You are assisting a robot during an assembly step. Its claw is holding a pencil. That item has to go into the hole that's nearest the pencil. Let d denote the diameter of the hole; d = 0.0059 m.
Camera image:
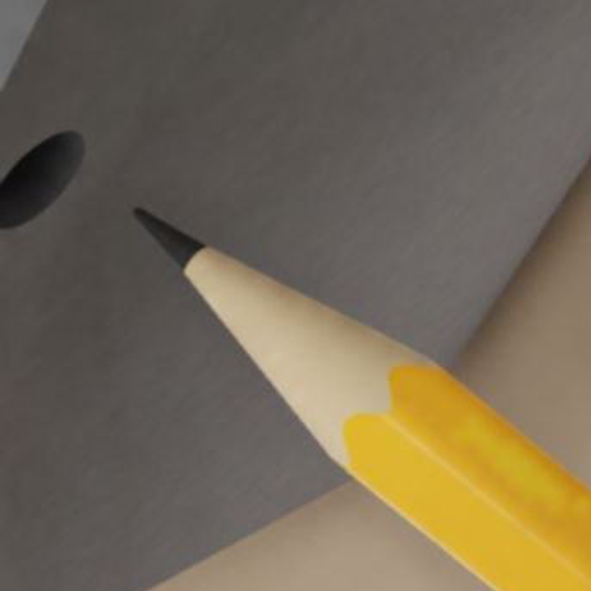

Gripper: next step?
Shift the pencil 1.9 mm toward the bottom of the picture and 3.8 mm to the near side. Then push it straight in.

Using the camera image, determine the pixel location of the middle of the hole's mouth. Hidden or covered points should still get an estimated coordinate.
(38, 180)

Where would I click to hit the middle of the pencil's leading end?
(132, 208)

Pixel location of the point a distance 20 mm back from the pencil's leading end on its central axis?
(454, 468)

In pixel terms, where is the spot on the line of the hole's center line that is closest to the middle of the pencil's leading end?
(82, 216)

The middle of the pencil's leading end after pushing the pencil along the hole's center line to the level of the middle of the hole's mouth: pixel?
(90, 173)
